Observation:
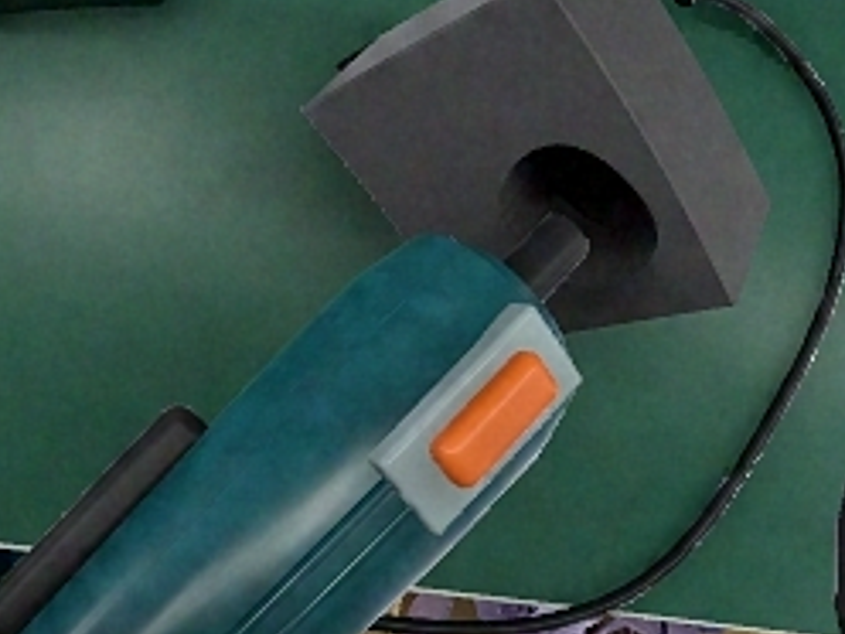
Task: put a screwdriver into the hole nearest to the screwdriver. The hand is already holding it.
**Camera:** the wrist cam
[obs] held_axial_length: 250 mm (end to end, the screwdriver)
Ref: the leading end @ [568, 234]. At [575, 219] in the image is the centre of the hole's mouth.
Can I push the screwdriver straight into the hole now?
Not yet. Swing the screwdriver's back end 10° right and 19° closer to the camera, pivoting on its leading end. Then slide it straight in.
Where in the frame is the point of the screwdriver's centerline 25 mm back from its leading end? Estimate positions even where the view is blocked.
[473, 333]
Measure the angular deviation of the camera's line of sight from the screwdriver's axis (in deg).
61
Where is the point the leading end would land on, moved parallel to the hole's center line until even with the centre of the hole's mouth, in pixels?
[577, 218]
